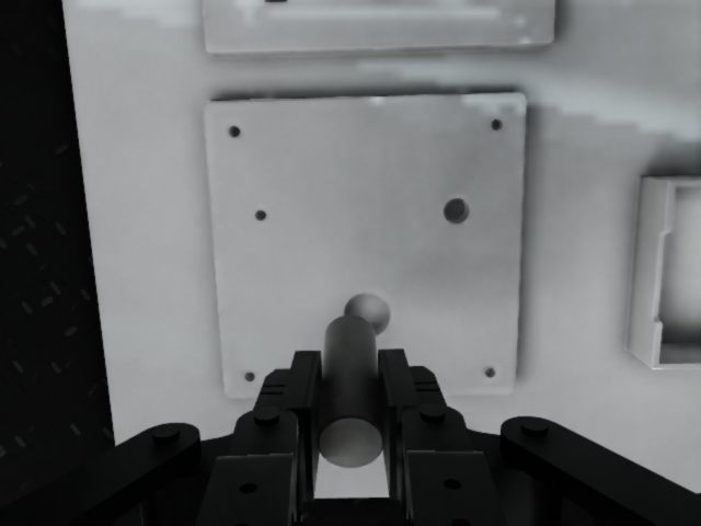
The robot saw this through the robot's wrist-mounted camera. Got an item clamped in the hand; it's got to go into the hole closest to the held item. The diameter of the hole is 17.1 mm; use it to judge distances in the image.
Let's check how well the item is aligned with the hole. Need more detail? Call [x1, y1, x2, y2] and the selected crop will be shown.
[230, 230, 460, 460]
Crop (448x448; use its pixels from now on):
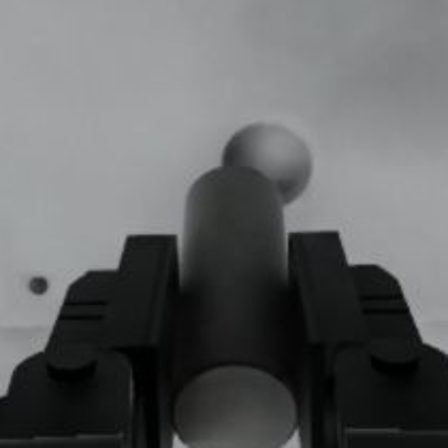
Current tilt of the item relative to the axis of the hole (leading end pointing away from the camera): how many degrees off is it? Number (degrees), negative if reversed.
-12
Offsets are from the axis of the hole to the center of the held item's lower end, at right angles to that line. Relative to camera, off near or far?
Near
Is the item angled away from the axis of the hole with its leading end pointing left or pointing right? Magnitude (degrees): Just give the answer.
1 degree left
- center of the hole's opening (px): (267, 165)
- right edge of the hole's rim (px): (312, 165)
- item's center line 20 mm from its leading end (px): (234, 277)
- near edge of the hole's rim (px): (267, 121)
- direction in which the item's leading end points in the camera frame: [0.00, -0.40, 0.92]
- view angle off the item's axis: 31 degrees
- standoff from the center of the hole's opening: 29.2 mm
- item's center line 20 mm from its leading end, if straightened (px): (231, 252)
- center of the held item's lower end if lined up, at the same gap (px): (269, 218)
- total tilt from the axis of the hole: 12 degrees
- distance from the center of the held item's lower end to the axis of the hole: 6.2 mm
